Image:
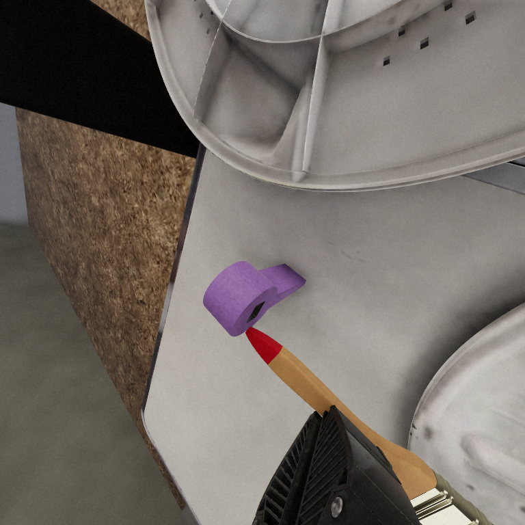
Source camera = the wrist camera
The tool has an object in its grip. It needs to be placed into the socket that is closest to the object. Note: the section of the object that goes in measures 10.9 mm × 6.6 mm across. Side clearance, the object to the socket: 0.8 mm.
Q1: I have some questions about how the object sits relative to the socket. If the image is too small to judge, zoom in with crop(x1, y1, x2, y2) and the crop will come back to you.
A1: crop(210, 290, 310, 390)
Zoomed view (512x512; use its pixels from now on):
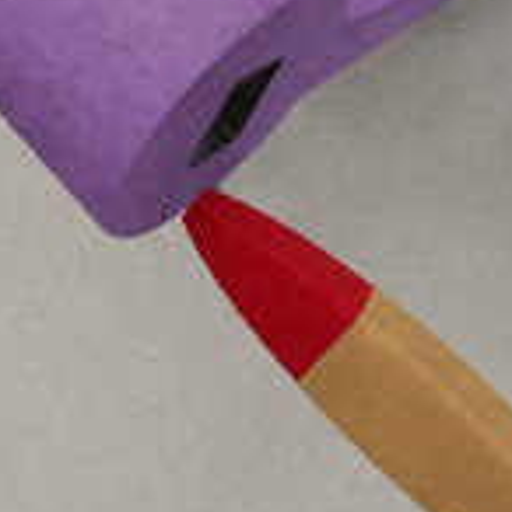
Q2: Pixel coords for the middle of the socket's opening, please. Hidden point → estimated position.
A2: (235, 113)
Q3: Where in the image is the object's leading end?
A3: (193, 202)
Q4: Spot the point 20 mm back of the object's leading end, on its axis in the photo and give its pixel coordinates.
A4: (335, 334)
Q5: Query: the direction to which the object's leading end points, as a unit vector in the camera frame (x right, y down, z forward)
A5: [-0.75, -0.64, 0.18]
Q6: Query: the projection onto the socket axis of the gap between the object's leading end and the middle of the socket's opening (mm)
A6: 3.4 mm
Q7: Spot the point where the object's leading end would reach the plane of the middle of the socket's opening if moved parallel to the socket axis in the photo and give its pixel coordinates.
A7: (172, 180)
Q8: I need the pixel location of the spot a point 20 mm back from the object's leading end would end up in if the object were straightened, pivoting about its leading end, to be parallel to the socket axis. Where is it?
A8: (328, 344)
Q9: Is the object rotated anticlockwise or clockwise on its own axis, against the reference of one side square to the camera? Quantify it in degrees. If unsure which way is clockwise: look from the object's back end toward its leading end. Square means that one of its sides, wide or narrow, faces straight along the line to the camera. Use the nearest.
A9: Anticlockwise, 35°
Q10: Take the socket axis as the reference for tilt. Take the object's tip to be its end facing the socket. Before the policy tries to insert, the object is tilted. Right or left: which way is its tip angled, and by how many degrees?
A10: Left, 3 degrees
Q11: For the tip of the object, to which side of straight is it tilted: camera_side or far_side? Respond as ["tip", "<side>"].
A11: ["tip", "camera_side"]
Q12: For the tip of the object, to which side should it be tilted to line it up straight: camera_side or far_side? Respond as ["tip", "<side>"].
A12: ["tip", "far_side"]
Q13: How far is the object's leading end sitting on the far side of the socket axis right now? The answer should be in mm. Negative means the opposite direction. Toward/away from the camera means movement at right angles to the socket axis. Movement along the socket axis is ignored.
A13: 0.4
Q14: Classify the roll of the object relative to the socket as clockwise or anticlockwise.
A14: Clockwise
